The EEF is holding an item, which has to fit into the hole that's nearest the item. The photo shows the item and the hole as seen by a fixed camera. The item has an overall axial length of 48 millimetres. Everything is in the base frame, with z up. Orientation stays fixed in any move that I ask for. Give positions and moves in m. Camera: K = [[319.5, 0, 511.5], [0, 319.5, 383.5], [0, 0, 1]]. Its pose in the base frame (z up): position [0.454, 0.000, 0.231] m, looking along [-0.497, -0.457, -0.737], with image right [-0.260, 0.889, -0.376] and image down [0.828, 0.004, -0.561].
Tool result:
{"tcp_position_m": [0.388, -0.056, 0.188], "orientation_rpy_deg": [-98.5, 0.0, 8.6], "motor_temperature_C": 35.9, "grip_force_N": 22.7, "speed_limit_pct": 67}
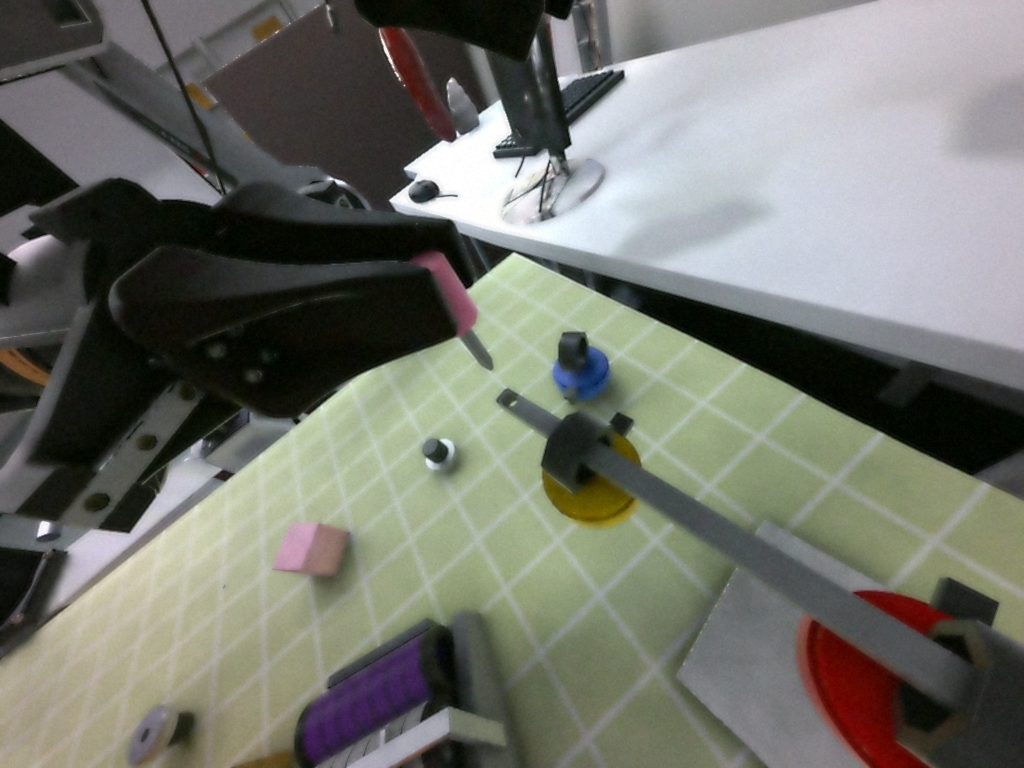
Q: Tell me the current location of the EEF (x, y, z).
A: [0.388, -0.056, 0.188]
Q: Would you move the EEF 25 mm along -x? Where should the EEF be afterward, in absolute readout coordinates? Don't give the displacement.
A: [0.363, -0.056, 0.188]
